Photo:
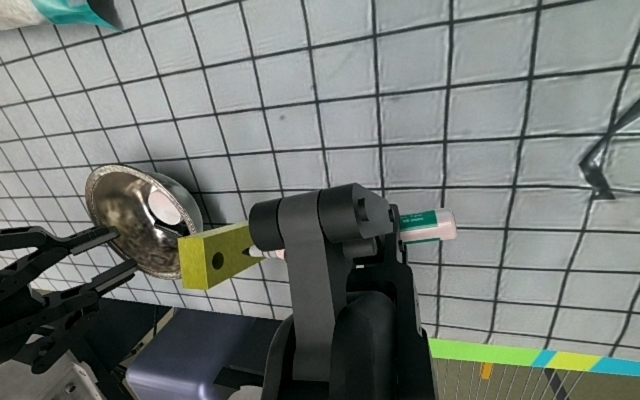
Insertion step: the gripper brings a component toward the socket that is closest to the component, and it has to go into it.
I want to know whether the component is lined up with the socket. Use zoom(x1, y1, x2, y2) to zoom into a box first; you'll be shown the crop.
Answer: zoom(170, 210, 270, 310)
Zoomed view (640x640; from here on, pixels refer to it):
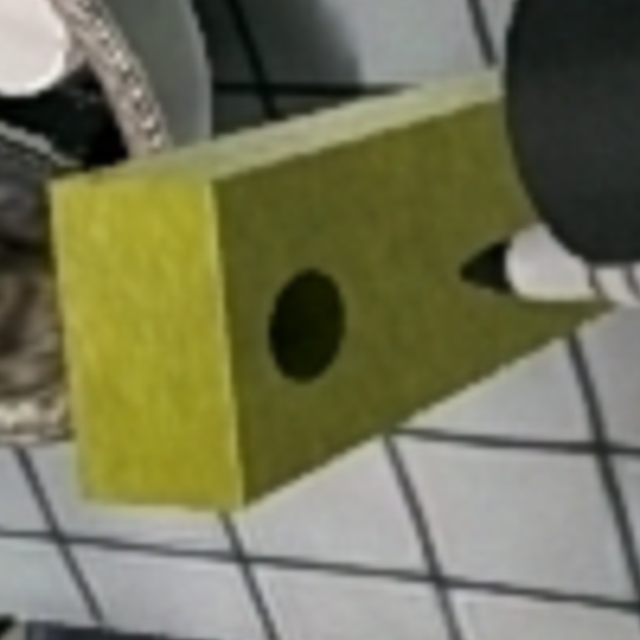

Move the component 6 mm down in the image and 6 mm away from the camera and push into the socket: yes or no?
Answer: No. Tilt the component's tail end 7° down in the image, pivoting on its leading end. Then make that move, and slide it straight in.

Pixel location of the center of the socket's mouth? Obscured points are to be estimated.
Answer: (307, 325)

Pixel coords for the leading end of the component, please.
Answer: (462, 273)

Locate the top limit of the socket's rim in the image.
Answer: (313, 269)

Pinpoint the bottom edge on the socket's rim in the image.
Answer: (302, 382)

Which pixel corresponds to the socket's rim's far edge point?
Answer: (344, 325)

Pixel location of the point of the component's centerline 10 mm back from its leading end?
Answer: (542, 261)

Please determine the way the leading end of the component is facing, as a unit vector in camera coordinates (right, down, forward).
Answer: [-0.93, 0.18, 0.33]

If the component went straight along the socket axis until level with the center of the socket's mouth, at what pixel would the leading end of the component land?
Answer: (275, 270)

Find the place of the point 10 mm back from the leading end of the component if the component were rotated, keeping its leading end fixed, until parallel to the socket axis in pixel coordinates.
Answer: (544, 274)
